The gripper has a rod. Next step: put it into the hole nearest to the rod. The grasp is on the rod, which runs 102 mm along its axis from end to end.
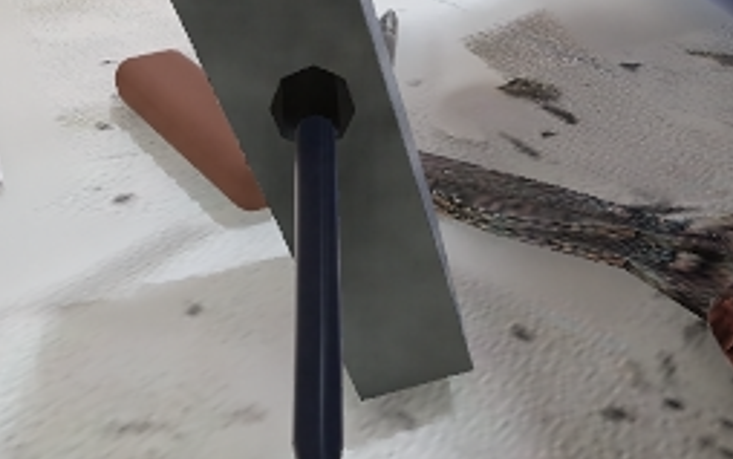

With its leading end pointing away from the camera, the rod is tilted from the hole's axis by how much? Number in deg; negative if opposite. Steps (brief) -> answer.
If it were straight, the rod would be seen about 26° from end-on
It's seen about 39° from end-on
Its rear end leans 39 - 26 = 13° farther from the camera, so its leading end points closer to the camera
Answer: -13
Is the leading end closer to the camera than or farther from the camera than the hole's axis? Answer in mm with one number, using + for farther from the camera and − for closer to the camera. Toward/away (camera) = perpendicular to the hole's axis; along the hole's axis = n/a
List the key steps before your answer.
Leading end at [315, 131], hole at [312, 109]
Gap along the axis ≈ 5.5 mm
Pushed straight in, it lands at [314, 112]
Its miss has a component of 3.7 px farther from the camera
Scale that way ≈ 7.29 px/mm
Offset = 3.7 / 7.29 = 0.5 mm
Answer: 0.5
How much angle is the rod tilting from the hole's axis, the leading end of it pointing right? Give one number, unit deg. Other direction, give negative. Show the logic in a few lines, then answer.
Leading end at [315, 131]
30 mm back along its center line: [318, 314]
If it were straight, that would be at [322, 266]
The difference has a component of 5.6 px left
At about 9.51 px/mm, that's 5.6 / 9.51 = 0.6 mm
Its rear end leans asin(0.6 / 30) = 1° that way, so its leading end points right
Answer: 1
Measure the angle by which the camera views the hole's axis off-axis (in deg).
24 degrees
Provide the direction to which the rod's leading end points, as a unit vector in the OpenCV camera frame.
[0.00, -0.85, 0.52]
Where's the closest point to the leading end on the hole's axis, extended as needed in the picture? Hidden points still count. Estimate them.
[313, 127]
